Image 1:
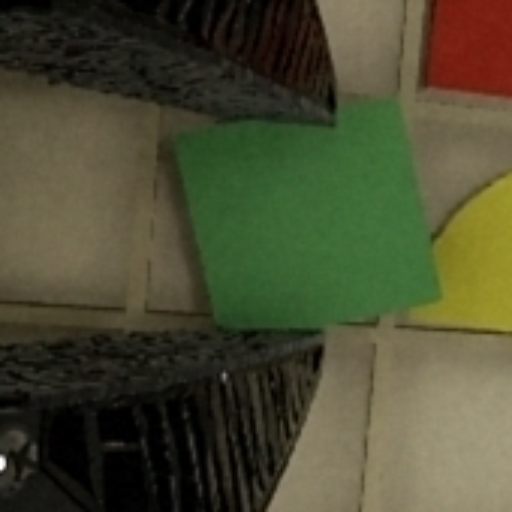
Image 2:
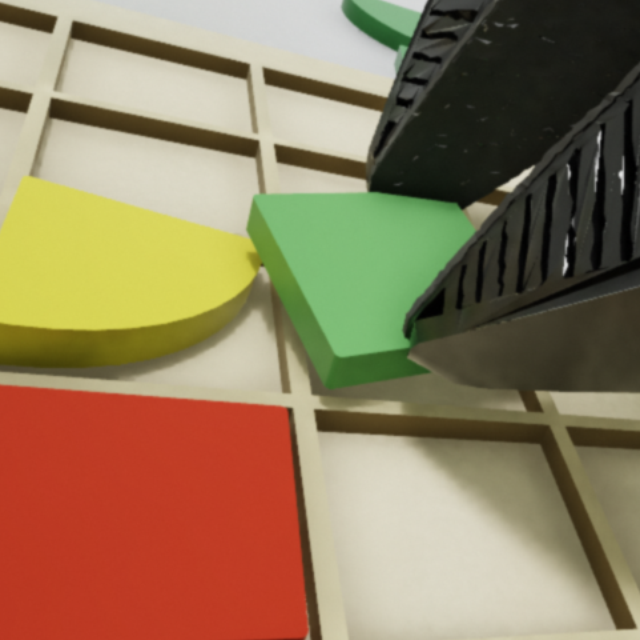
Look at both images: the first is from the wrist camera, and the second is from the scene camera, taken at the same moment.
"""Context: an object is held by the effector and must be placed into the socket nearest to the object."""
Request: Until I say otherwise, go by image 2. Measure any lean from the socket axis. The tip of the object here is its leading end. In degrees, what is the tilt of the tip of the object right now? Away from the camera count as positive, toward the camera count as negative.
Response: +7°
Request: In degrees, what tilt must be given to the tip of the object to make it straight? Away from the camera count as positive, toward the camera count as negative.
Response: -7°
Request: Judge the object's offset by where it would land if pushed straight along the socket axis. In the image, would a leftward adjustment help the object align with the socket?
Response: No
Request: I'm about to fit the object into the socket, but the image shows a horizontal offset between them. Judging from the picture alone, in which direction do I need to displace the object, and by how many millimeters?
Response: Right, 4.0 mm.
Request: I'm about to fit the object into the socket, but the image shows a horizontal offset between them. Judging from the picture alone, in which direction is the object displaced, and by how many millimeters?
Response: Left, 4.0 mm.
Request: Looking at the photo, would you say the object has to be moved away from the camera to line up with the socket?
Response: Yes
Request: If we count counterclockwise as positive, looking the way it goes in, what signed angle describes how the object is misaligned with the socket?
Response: 17°
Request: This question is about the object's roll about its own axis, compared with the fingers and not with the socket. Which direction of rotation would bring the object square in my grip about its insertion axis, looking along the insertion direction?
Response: Clockwise
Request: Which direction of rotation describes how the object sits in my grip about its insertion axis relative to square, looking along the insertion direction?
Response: Counterclockwise
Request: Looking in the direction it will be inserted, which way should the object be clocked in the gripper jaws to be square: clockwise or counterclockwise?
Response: Clockwise
